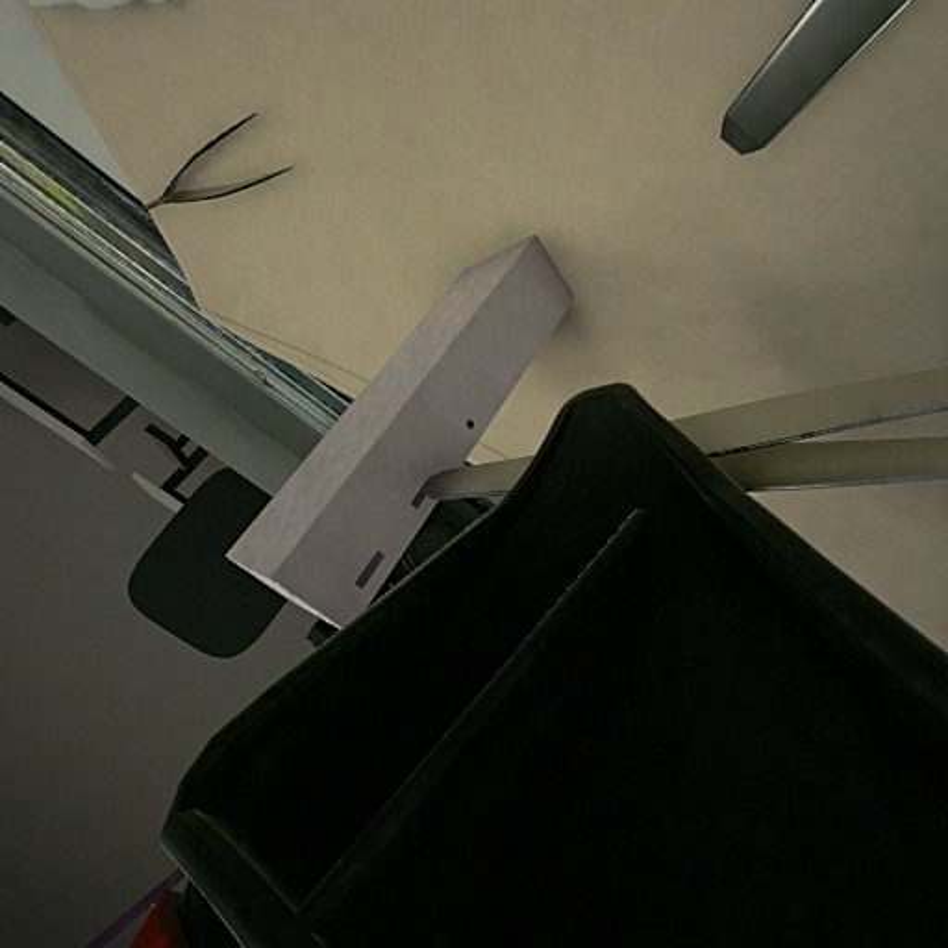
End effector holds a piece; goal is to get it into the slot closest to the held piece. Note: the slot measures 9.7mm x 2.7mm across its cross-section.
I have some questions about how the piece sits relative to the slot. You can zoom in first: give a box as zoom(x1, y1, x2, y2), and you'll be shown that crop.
zoom(340, 370, 530, 560)
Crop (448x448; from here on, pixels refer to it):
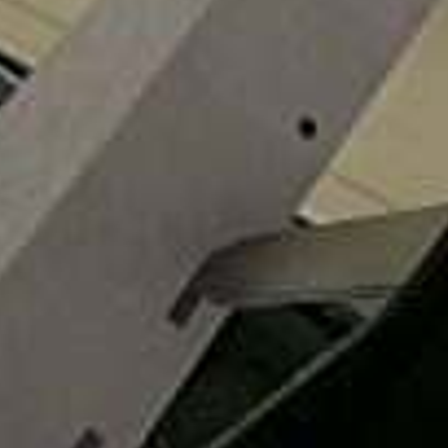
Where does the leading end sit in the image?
(203, 275)
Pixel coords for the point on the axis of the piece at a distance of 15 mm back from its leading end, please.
(308, 263)
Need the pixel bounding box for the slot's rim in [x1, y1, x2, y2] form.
[163, 245, 229, 331]
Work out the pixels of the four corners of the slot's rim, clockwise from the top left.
(213, 245), (229, 261), (180, 331), (163, 315)
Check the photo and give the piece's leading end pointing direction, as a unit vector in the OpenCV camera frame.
[-0.72, 0.09, 0.69]
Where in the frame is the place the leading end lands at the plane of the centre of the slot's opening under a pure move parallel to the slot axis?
(173, 274)
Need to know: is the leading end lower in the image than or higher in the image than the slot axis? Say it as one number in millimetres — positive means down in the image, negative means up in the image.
-1.4
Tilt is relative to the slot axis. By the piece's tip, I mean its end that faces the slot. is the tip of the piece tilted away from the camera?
no
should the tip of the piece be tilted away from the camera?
yes
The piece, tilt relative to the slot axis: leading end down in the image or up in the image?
down
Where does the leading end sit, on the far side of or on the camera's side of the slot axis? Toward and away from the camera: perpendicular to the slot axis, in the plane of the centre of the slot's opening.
camera's side
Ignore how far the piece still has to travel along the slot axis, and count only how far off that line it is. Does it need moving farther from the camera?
Yes.
